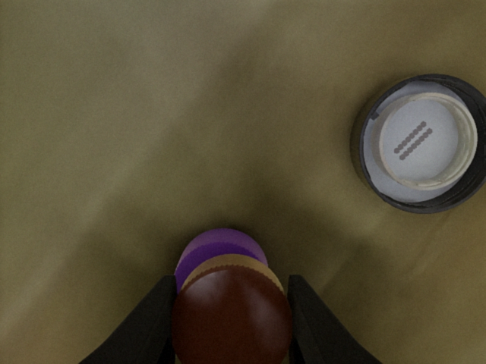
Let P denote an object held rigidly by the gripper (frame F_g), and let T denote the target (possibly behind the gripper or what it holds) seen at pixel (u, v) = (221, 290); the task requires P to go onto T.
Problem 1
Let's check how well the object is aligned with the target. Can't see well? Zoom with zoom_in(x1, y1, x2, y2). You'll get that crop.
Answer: zoom_in(130, 154, 340, 364)
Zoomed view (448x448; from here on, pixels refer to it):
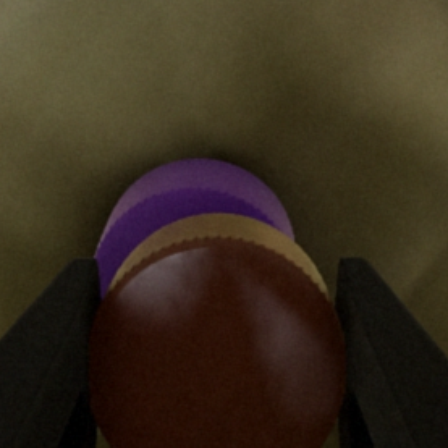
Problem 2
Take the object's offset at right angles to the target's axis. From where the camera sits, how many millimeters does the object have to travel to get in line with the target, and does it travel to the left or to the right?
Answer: 3.7 mm, to the left
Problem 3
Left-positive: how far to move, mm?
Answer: 3.7 mm
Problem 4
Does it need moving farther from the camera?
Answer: Yes.
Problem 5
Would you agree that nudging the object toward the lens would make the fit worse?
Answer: Yes
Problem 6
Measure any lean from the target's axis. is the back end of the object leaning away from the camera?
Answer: no
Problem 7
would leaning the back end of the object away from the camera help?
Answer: yes
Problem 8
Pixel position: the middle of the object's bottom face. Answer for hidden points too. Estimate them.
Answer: [218, 327]
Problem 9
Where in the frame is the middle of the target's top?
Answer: [194, 290]
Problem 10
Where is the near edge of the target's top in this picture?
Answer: [203, 189]
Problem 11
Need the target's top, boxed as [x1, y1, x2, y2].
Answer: [89, 190, 298, 387]
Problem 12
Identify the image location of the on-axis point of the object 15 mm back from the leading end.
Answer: [216, 365]
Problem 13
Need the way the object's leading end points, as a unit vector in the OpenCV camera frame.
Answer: [-0.01, 0.01, 1.00]
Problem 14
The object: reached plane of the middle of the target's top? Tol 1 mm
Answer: No
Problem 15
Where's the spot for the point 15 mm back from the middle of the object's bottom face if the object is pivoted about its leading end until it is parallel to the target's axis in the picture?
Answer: [214, 388]
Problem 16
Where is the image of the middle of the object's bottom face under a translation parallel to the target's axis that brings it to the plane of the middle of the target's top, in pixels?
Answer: [221, 270]
